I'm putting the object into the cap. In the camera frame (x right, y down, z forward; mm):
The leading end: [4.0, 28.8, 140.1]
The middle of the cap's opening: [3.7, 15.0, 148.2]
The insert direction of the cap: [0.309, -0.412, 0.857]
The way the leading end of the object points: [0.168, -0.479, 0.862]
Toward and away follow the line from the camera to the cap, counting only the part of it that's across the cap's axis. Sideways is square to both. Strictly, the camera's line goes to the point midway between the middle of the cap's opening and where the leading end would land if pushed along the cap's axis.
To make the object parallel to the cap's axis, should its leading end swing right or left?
Right
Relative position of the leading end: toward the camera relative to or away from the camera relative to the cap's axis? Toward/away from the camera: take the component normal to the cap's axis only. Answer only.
Away
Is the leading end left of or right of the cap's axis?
Right
